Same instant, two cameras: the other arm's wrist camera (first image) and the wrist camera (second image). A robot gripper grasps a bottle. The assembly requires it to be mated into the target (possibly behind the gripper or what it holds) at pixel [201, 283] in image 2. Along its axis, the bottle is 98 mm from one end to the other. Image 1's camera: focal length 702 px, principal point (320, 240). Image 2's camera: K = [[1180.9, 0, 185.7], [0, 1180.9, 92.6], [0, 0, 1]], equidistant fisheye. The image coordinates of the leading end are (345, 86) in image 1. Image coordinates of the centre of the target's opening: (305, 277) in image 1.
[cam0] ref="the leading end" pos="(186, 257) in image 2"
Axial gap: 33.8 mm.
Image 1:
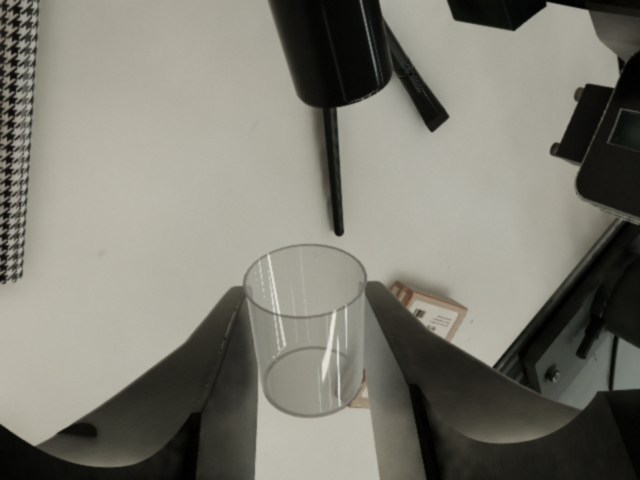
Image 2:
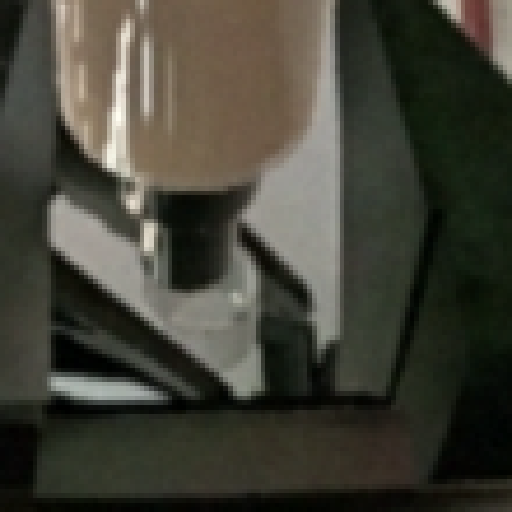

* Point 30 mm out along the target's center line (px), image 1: (294, 125)
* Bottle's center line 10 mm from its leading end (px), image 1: (330, 28)
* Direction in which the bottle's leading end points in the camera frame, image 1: [0.26, 0.77, 0.59]
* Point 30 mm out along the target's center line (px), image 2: (191, 213)
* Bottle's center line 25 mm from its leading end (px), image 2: (189, 157)
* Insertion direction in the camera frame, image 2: [0.07, 0.55, 0.83]
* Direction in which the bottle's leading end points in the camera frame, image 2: [-0.01, 0.71, 0.70]
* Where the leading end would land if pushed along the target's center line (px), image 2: (198, 331)
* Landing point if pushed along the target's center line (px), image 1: (350, 257)

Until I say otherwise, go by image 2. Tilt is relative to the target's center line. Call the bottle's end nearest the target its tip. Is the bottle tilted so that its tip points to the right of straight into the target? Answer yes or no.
no

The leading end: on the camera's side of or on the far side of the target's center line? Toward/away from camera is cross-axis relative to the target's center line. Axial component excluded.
Camera's side

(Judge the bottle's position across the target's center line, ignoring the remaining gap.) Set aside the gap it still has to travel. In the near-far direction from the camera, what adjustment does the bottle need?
Move it farther from the camera.

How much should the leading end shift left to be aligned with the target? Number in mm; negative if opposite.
-2.0

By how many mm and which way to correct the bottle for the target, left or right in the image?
2.0 mm right

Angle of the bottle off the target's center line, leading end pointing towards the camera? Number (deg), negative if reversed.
11

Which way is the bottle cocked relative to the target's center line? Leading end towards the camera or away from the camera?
Towards

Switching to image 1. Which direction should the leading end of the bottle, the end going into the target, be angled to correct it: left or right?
left
